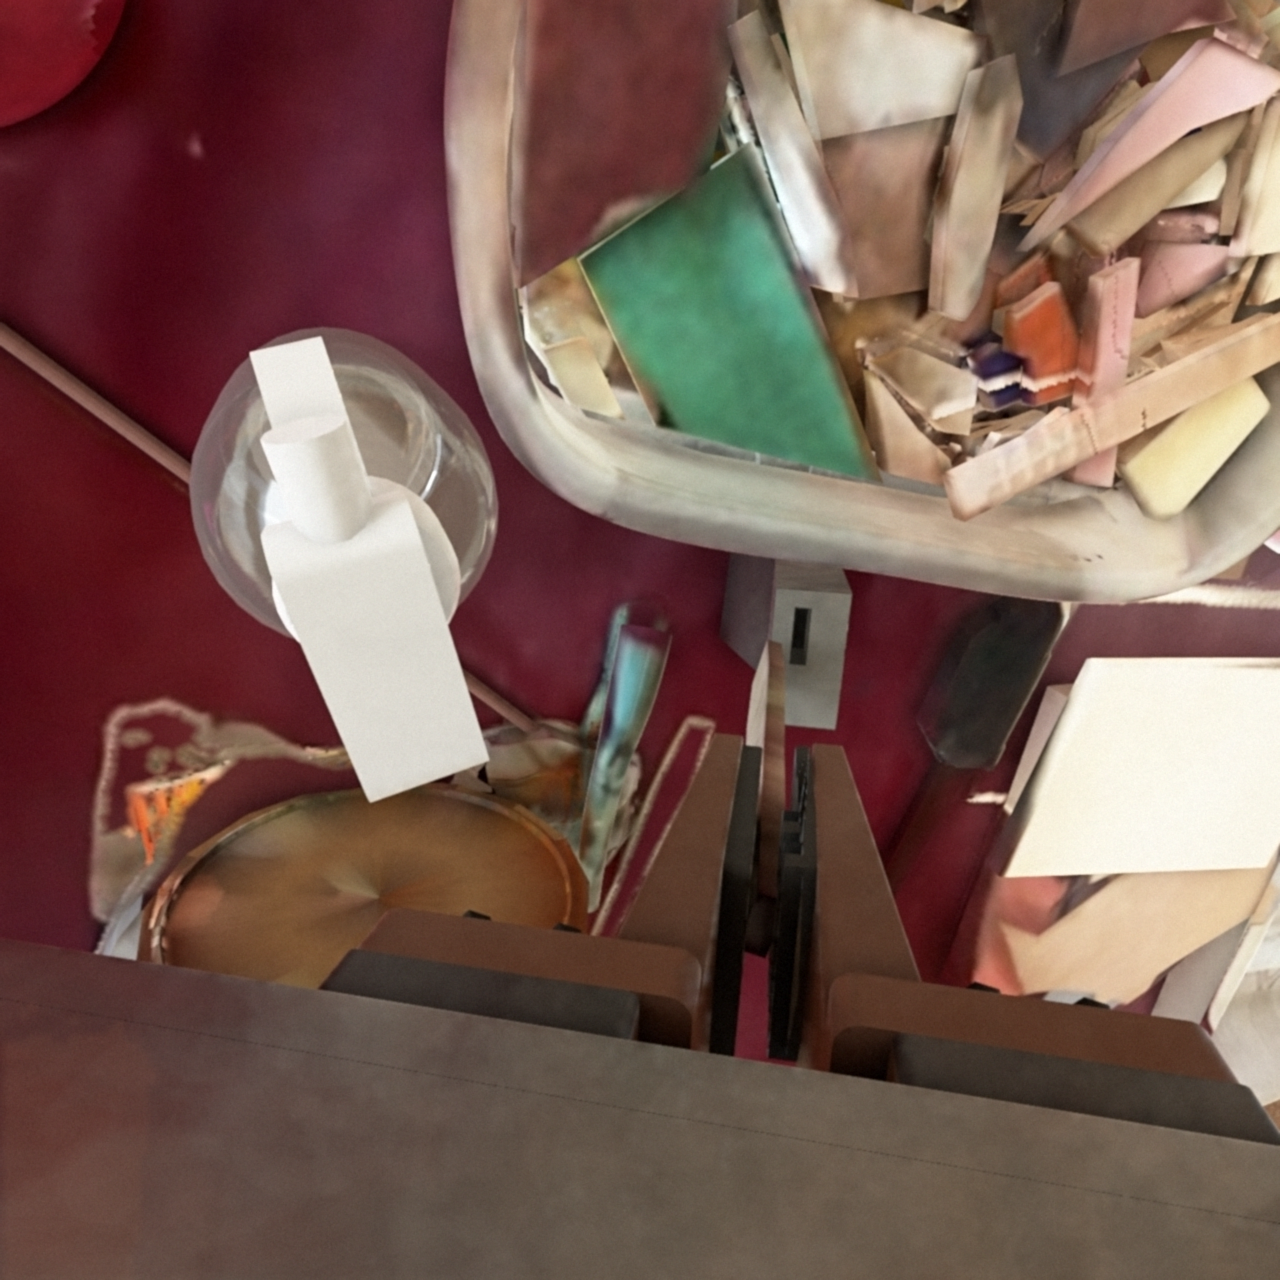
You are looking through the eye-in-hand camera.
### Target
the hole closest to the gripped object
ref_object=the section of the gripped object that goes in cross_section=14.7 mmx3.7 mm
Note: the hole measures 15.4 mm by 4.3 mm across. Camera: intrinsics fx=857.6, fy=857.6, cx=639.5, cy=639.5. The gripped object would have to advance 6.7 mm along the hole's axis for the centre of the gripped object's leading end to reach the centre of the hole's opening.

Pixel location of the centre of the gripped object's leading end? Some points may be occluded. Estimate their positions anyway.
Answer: (767, 663)
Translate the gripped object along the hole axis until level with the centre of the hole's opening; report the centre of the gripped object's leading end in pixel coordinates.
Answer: (767, 655)
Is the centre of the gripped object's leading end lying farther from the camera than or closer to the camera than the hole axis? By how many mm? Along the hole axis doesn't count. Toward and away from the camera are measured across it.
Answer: farther, 4.8 mm
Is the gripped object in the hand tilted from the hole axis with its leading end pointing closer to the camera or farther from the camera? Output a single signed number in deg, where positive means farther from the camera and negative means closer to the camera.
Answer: 1
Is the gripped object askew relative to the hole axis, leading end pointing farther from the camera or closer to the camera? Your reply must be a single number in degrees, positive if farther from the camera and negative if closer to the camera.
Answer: 1
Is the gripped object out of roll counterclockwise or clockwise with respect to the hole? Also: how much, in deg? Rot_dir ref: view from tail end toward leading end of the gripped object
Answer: clockwise, 13°
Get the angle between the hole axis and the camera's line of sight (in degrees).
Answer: 16°
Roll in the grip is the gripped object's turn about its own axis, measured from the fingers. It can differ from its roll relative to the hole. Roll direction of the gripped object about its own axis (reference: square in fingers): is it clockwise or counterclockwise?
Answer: clockwise
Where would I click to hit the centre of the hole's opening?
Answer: (800, 636)
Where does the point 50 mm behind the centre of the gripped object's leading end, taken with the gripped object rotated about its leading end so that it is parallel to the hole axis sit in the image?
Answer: (765, 738)
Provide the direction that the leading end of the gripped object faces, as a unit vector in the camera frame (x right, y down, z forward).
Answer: [0.15, -0.26, 0.95]
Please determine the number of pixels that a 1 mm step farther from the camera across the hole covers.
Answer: 3.7
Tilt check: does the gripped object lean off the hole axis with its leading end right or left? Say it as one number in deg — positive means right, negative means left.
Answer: 0
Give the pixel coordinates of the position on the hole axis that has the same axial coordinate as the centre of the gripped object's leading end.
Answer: (801, 643)
